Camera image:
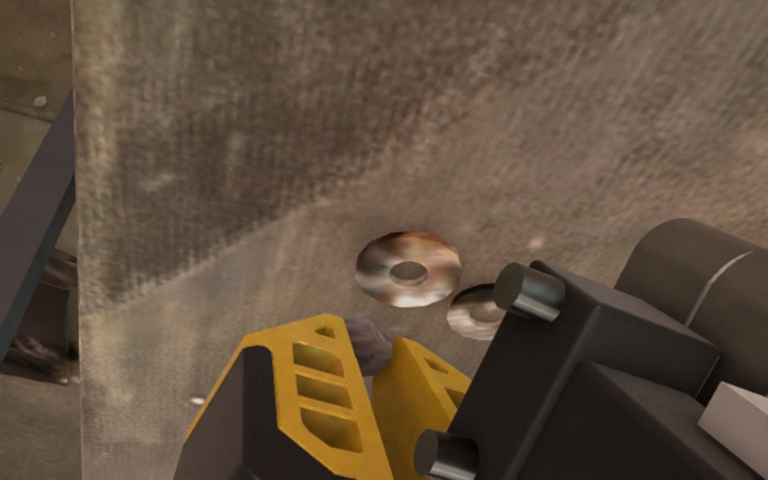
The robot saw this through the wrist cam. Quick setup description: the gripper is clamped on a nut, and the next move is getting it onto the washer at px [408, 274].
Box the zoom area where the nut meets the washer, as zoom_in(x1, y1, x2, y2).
zoom_in(230, 110, 570, 450)
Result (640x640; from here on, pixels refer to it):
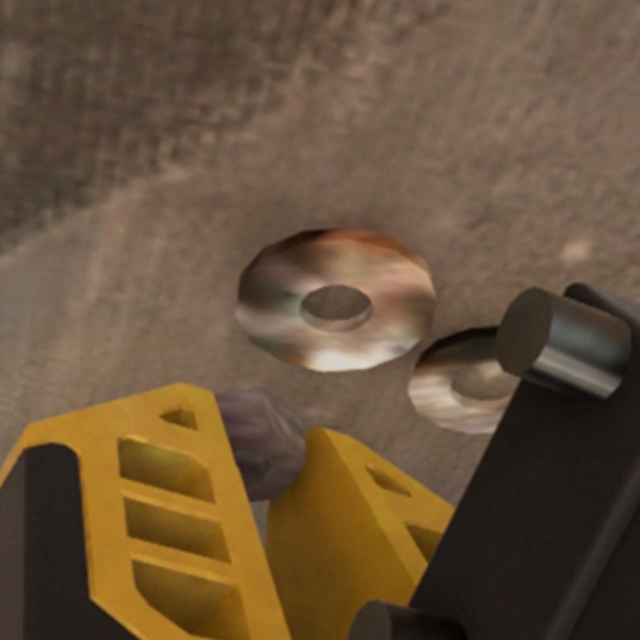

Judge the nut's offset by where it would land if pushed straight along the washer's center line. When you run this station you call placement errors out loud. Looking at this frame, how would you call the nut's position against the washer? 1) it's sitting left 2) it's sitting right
1

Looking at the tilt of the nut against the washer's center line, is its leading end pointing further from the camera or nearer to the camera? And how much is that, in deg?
5° further

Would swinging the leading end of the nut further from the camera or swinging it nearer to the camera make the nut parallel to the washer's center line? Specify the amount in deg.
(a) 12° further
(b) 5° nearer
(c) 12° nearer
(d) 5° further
b

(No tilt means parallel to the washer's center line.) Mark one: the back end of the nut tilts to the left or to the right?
right

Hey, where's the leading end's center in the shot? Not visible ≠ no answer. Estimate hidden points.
(238,427)

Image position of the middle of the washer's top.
(336,309)

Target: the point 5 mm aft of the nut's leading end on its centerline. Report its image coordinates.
(239,457)

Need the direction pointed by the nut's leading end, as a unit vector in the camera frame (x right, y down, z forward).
[-0.05, -0.68, 0.74]

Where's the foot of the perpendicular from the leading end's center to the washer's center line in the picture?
(340,429)

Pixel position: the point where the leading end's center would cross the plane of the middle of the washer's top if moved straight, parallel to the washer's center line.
(242,307)
